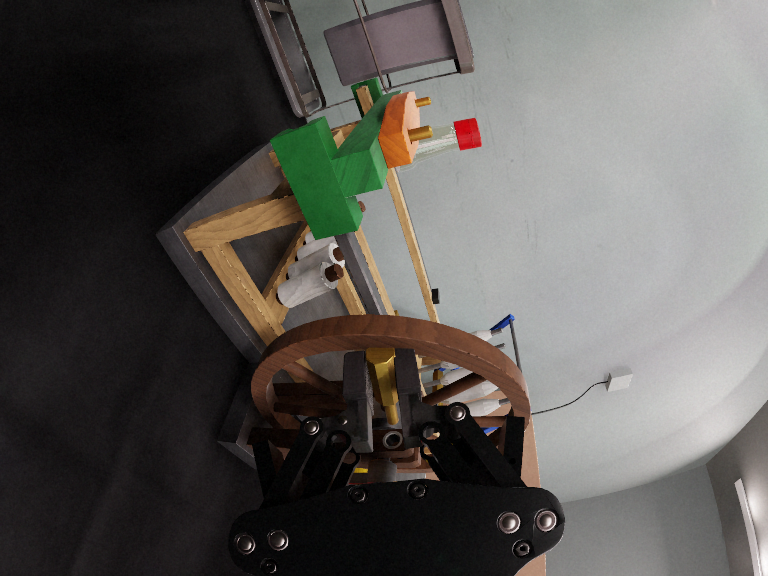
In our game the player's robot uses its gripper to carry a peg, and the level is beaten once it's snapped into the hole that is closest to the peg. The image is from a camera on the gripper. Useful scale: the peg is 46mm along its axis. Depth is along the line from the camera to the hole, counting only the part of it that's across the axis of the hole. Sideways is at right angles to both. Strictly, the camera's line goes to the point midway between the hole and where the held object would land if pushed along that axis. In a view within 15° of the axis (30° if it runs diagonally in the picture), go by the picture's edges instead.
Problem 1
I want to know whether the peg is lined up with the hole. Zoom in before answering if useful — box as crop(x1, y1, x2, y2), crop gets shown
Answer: crop(330, 380, 430, 480)
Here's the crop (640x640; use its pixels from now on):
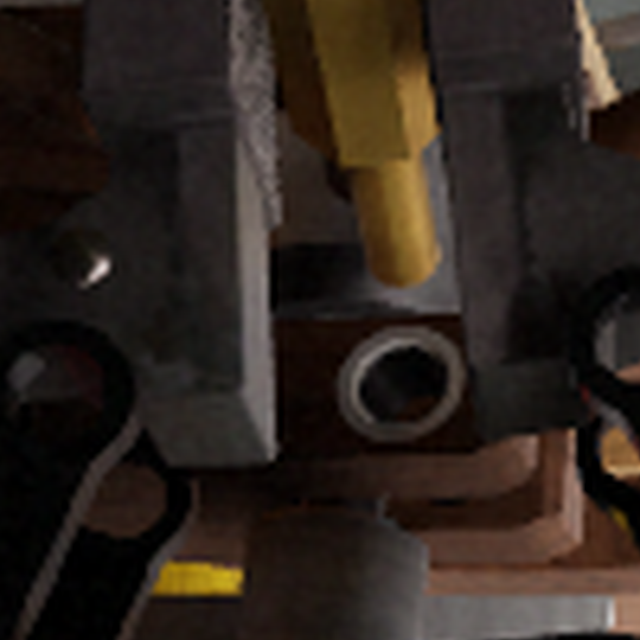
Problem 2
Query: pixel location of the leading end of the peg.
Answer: (403, 262)
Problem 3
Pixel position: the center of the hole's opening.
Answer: (400, 384)
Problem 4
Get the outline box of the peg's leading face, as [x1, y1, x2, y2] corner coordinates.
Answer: [367, 232, 440, 293]
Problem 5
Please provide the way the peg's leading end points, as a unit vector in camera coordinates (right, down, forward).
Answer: [0.12, 0.79, 0.60]
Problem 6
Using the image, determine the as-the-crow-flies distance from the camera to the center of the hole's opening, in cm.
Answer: 15.6 cm
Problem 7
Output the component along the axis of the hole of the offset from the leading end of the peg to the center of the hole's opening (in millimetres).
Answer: 3.8
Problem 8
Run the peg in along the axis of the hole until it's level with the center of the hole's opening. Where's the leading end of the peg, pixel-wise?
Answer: (420, 287)
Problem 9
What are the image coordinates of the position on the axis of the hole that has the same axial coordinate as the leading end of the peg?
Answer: (383, 360)
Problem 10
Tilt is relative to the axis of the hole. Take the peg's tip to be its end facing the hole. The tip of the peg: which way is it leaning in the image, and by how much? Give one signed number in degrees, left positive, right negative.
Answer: 11.0°
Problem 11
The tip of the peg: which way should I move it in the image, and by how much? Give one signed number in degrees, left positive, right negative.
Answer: -11.0°
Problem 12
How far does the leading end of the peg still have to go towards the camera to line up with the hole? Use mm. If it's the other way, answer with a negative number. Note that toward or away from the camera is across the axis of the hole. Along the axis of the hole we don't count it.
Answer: 5.8
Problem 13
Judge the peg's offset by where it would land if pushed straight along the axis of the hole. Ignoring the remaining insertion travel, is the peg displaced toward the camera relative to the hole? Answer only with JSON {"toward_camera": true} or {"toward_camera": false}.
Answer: {"toward_camera": false}
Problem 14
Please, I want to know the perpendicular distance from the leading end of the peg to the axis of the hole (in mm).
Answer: 7.6
